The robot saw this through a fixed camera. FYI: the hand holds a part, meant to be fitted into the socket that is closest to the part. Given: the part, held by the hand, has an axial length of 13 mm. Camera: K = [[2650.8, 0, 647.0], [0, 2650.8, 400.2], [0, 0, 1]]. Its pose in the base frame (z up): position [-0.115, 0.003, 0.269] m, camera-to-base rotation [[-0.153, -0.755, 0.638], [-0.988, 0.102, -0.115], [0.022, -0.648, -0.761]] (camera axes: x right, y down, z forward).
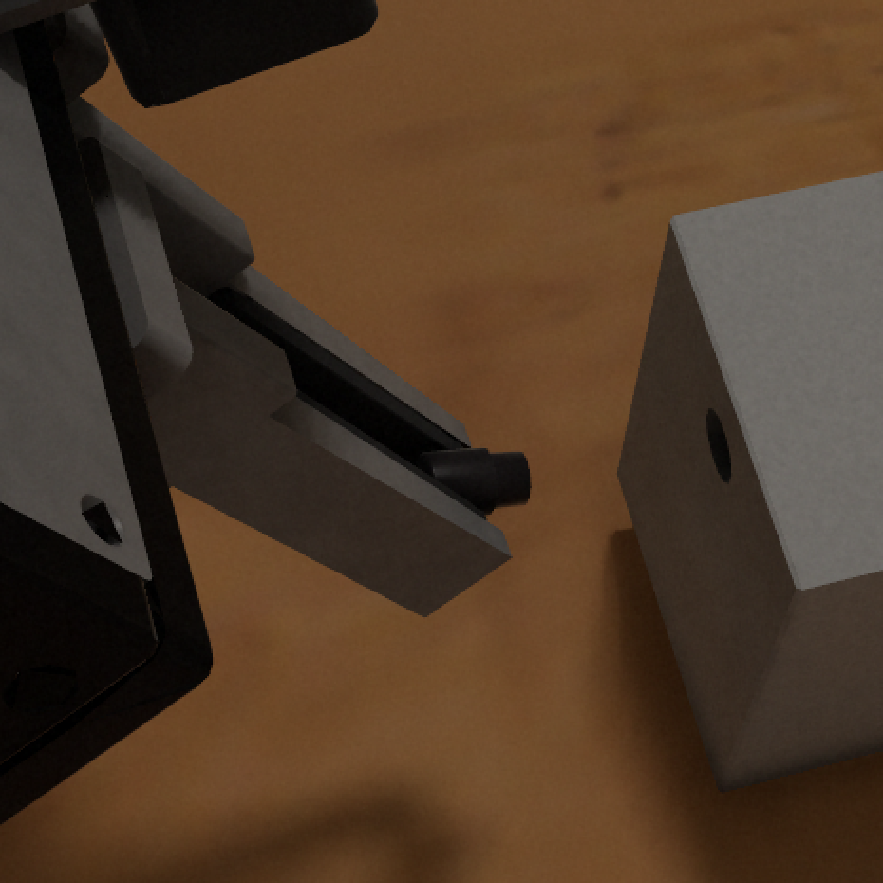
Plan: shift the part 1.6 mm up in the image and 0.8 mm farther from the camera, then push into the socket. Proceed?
Not yet. That move goes the wrong way. Swing the part's tail end 8° down in the image and 10° farther from the camera, pivoting on its leading end. Shift the part 1.6 mm down in the image and 0.8 mm farther from the camera. Then push it straight in.
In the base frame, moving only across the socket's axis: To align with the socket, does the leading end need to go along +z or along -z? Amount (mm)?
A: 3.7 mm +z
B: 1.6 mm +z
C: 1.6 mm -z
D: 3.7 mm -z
C
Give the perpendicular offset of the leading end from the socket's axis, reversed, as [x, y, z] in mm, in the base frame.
[-0.7, -0.1, -1.6]
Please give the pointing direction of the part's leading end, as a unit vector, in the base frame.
[0.15, -0.96, -0.22]
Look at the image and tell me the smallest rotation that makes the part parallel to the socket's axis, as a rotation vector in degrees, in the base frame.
[-12, -2, 0]
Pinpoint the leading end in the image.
(521, 478)
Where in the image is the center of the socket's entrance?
(718, 445)
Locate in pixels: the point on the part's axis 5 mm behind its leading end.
(482, 481)
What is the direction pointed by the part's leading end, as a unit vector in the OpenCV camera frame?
[0.93, -0.07, 0.37]
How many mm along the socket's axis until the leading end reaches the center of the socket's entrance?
24.7 mm
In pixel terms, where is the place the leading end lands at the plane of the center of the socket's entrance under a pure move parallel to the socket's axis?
(717, 432)
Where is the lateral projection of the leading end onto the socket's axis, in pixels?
(523, 491)
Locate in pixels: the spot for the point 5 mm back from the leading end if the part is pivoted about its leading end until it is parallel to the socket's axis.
(481, 487)
